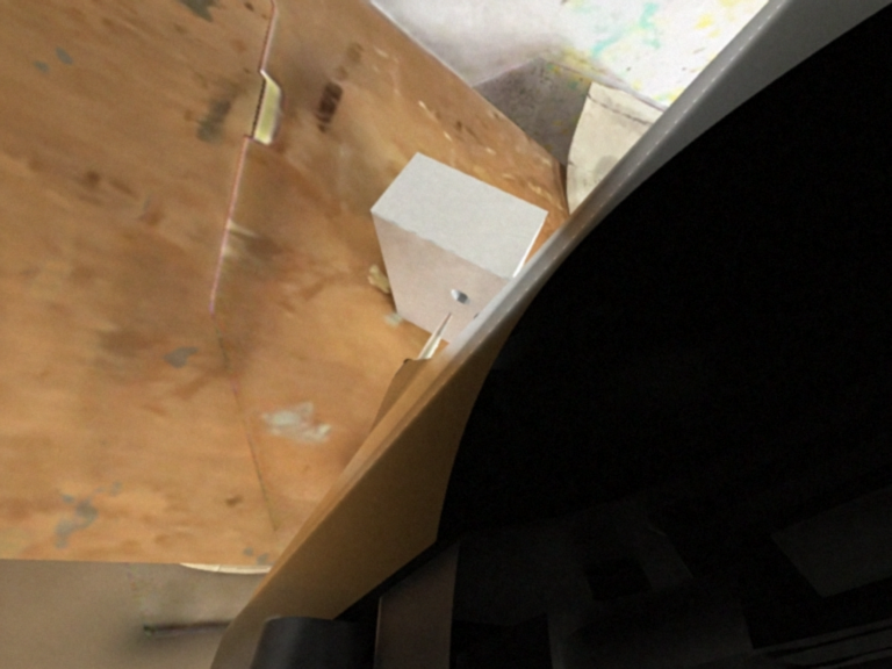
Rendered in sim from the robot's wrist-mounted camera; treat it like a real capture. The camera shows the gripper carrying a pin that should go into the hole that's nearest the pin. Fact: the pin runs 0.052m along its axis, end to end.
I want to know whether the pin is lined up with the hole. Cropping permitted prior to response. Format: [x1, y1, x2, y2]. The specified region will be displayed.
[400, 250, 520, 370]
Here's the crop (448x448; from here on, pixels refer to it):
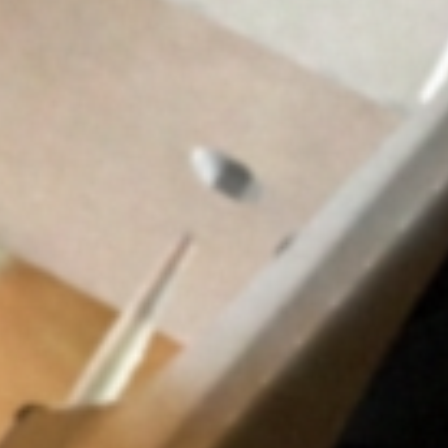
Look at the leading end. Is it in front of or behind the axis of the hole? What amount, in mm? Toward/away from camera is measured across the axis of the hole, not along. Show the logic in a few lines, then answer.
Leading end at [191, 233], hole at [227, 177]
Gap along the axis ≈ 7.4 mm
Pushed straight in, it lands at [222, 181]
Its miss has a component of 6.0 px away from the viewer
Scale that way ≈ 3.84 px/mm
Offset = 6.0 / 3.84 = 1.6 mm
Final answer: behind, 1.6 mm
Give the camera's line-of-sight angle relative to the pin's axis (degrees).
65 degrees
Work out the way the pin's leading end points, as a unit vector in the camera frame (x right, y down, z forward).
[0.47, -0.81, 0.36]
